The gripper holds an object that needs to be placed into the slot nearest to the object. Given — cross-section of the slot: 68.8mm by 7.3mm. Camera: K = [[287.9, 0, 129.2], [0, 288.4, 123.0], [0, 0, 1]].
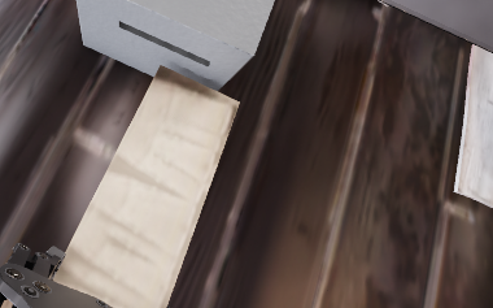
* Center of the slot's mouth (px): (164, 44)
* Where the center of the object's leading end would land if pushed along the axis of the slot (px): (202, 75)
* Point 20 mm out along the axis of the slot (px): (152, 68)
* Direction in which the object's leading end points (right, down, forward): [0.42, -0.83, 0.36]
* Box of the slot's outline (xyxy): [118, 20, 211, 67]
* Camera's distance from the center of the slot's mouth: 20.7 cm
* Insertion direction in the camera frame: [0.42, -0.87, 0.26]
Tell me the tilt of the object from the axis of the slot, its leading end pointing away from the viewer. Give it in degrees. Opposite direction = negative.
6
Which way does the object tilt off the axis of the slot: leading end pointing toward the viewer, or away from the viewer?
Away
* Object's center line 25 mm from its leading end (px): (187, 111)
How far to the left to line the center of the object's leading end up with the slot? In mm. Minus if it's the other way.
34.5
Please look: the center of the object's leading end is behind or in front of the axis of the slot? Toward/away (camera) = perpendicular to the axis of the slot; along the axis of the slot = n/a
Behind
